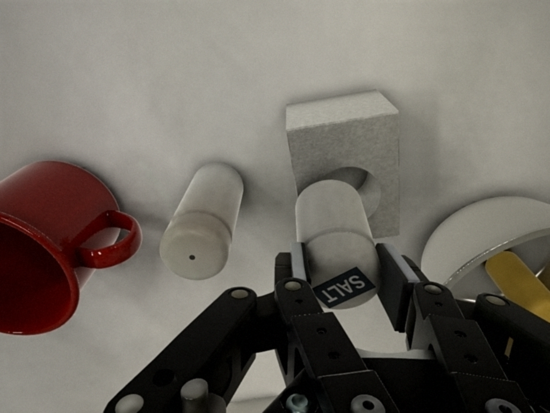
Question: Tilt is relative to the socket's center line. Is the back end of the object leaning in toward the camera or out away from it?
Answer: away

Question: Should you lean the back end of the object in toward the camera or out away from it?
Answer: toward

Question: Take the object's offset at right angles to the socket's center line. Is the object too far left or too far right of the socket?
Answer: left

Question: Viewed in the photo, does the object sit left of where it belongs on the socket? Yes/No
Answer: Yes

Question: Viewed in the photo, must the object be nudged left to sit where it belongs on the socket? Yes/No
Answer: No
